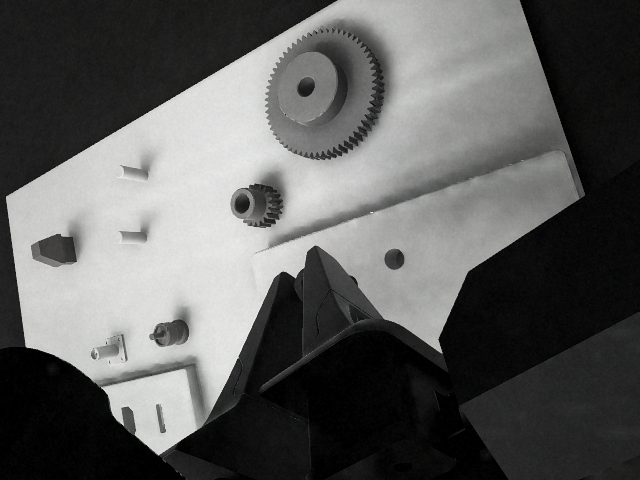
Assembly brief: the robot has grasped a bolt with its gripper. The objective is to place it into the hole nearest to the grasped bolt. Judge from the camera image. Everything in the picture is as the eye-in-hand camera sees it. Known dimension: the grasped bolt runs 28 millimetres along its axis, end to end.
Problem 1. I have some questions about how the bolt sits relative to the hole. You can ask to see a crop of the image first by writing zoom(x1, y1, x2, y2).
zoom(310, 220, 430, 340)
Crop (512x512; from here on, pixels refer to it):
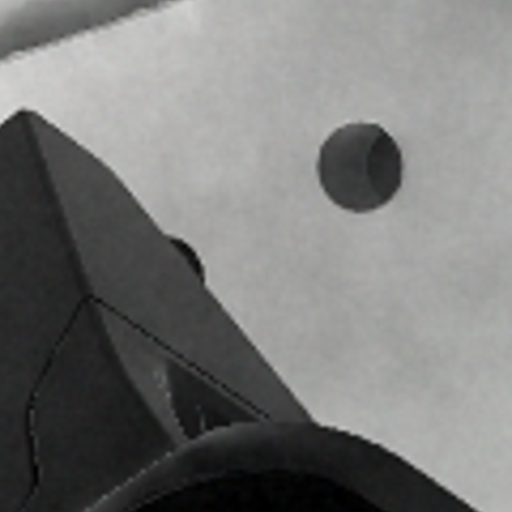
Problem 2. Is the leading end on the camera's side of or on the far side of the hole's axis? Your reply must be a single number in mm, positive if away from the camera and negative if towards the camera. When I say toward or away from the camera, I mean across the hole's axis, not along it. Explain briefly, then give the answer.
Leading end at (164, 279), hole at (359, 166)
Gap along the axis ≈ 33.4 mm
Pushed straight in, it lands at (307, 263)
Its miss has a component of 58.5 px away from the camera
Scale that way ≈ 9.15 px/mm
Offset = 58.5 / 9.15 = 6.4 mm
Answer: 6.4
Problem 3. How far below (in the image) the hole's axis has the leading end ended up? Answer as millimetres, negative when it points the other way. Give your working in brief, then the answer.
Leading end at (164, 279), hole at (359, 166)
Gap along the axis ≈ 33.4 mm
Pushed straight in, it lands at (307, 263)
Its miss has a component of 93.7 px down in the image
Scale that way ≈ 9.79 px/mm
Offset = 93.7 / 9.79 = 9.6 mm
Answer: 9.6
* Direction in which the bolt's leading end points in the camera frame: [0.50, 0.09, 0.86]
